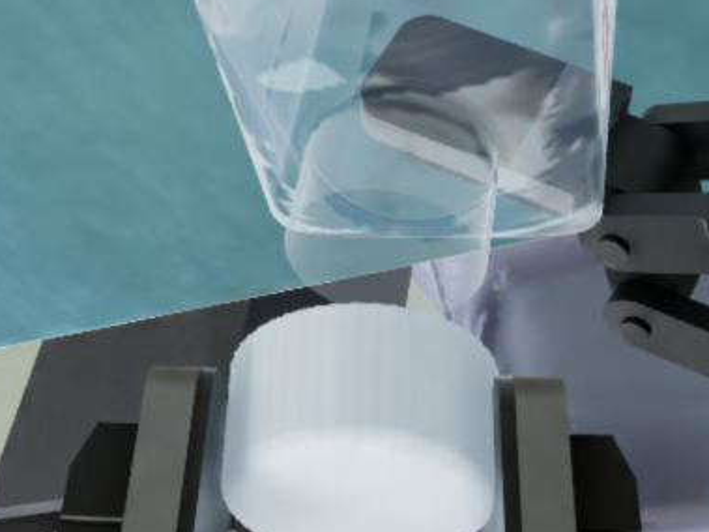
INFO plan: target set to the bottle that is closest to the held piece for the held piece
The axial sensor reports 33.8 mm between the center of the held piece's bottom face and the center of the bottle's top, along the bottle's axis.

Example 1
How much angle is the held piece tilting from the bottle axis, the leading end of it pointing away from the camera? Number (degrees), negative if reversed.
-1
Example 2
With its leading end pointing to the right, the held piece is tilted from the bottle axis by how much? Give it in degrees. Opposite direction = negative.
-7
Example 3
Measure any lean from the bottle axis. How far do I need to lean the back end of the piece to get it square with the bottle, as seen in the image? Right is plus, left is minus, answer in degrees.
-7°
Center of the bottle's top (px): (403, 153)
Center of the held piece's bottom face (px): (365, 376)
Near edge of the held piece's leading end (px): (379, 301)
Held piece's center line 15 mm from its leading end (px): (360, 500)
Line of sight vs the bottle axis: 47°
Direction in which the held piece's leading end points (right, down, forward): [0.02, -0.85, 0.53]
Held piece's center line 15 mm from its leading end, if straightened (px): (342, 497)
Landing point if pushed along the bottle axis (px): (406, 151)
